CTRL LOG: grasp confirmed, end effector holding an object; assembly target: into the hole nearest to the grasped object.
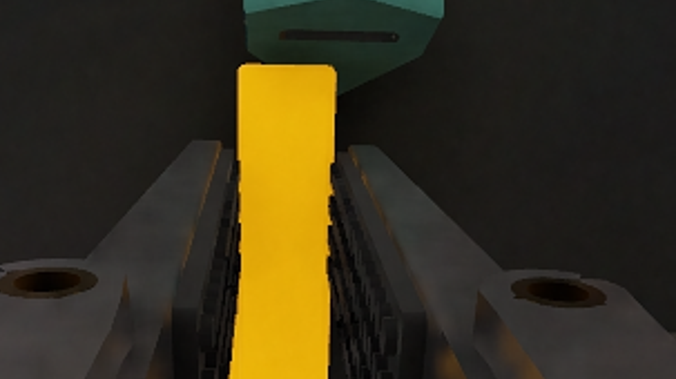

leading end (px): (286, 65)
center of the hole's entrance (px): (339, 35)
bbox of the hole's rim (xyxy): [284, 30, 393, 41]
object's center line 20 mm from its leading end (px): (284, 198)
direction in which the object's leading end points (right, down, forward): [0.03, -0.97, -0.23]
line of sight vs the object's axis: 82 degrees
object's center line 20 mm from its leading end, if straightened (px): (287, 197)
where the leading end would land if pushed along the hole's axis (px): (286, 52)
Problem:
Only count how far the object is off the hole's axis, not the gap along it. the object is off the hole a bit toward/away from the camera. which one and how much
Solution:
away, 7.3 mm
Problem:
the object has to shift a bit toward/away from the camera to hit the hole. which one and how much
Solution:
toward, 7.3 mm
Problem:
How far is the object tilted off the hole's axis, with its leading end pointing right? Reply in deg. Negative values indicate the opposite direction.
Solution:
1
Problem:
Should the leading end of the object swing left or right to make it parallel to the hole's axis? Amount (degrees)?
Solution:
1 degree left
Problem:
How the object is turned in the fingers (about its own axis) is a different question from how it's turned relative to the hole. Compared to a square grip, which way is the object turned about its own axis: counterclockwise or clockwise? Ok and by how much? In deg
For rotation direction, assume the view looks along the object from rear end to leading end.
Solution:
9 degrees counterclockwise
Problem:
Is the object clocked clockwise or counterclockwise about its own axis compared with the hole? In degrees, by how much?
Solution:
9 degrees counterclockwise
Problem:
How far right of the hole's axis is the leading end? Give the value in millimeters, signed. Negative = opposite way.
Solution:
-7.9
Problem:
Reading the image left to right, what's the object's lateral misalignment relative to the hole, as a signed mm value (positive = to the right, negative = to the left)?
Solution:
-7.9 mm
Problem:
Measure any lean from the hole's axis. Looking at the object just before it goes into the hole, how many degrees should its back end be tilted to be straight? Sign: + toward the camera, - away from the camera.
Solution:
+9°
